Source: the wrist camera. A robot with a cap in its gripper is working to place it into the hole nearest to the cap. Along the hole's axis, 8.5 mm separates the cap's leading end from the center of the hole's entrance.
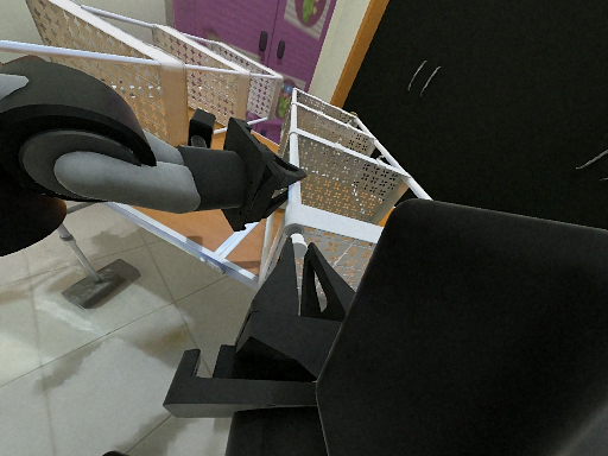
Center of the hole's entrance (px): (294, 231)
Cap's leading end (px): (296, 238)
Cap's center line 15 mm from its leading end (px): (296, 249)
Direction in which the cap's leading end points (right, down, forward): [-0.05, -0.60, 0.80]
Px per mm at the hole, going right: 1.1
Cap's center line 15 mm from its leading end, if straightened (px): (296, 251)
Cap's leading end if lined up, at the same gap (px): (294, 238)
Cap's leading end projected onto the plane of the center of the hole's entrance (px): (296, 231)
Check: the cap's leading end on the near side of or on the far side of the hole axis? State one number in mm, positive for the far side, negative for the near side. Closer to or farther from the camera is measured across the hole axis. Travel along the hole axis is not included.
0.6
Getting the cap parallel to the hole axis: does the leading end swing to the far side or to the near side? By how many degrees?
Near side, 7.0°
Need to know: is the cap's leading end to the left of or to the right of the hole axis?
Right
